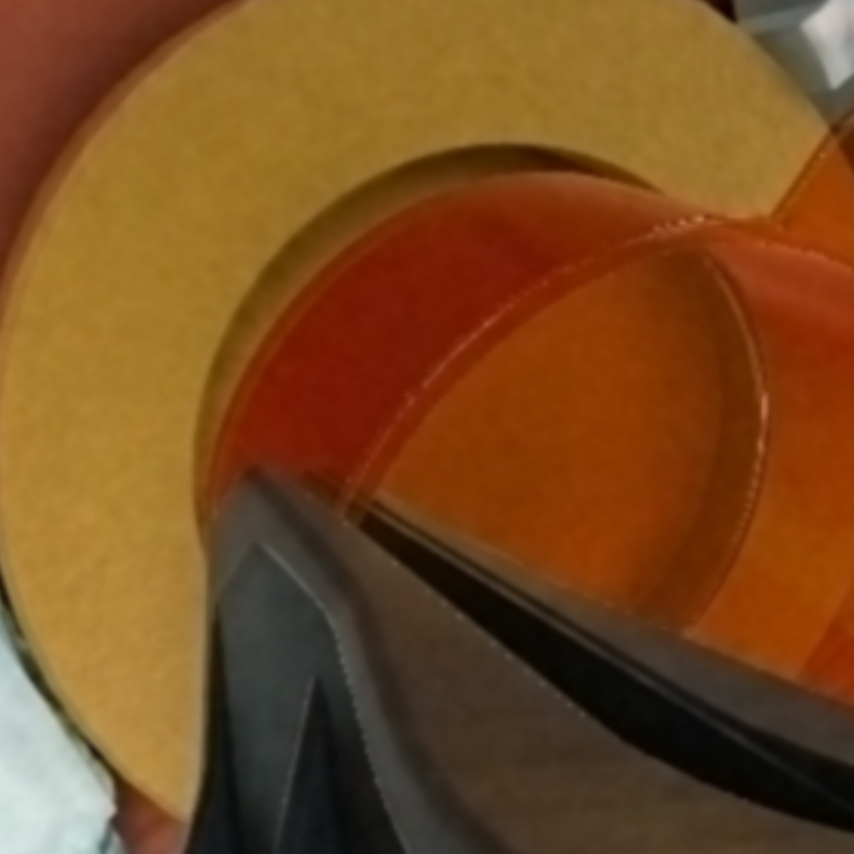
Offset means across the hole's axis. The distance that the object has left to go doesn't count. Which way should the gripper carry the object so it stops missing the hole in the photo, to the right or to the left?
It should carry it to the right.
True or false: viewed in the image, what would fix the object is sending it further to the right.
True
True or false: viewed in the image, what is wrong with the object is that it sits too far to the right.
False
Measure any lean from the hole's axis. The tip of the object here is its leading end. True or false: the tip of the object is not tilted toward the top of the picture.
False
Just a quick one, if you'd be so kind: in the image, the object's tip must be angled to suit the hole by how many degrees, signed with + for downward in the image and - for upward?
+7°
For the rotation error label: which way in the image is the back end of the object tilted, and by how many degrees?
Right, 7°
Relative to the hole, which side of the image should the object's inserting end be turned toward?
Right
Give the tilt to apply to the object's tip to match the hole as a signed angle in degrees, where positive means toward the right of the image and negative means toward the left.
+7°
